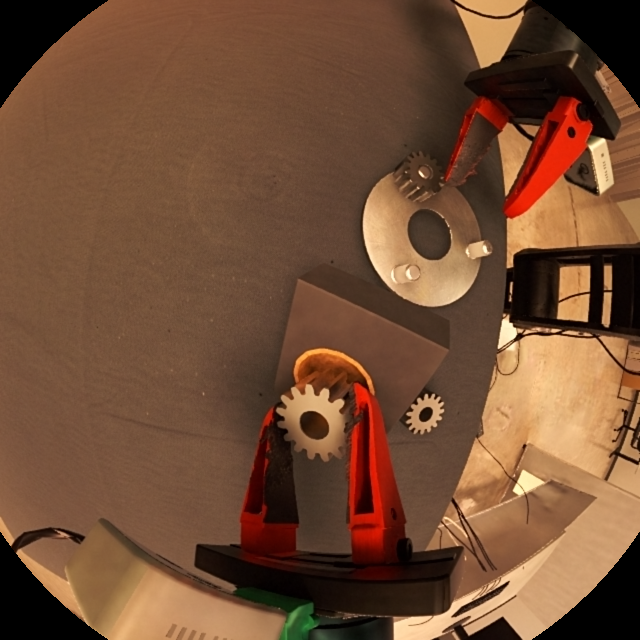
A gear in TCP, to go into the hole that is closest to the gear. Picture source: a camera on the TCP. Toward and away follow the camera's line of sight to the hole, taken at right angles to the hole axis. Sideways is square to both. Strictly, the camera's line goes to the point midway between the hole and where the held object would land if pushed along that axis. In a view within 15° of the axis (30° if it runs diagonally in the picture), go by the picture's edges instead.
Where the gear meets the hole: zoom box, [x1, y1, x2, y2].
[270, 330, 430, 490]
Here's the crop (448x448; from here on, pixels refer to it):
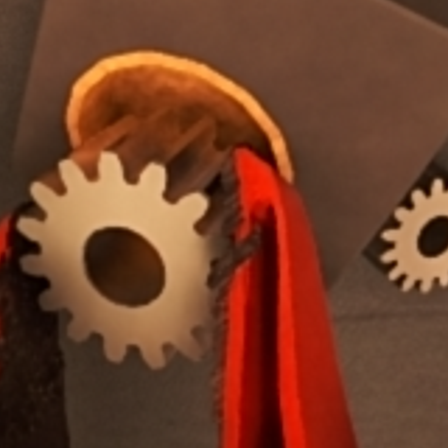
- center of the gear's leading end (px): (177, 209)
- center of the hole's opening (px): (173, 157)
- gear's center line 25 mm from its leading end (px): (124, 265)
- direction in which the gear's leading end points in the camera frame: [0.40, -0.10, 0.91]
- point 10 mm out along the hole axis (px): (153, 188)
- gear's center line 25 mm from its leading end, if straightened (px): (121, 301)
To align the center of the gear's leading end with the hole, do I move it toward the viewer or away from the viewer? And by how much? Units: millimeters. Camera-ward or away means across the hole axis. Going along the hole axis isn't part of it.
toward, 3.8 mm
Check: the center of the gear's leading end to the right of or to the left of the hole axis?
right
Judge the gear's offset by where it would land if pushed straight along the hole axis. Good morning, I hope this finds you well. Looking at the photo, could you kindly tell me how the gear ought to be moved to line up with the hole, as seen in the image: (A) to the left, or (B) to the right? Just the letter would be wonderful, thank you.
A
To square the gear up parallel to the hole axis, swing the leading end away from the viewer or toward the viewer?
toward
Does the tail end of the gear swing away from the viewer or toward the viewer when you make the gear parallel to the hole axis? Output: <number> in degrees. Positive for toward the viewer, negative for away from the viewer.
-18.2
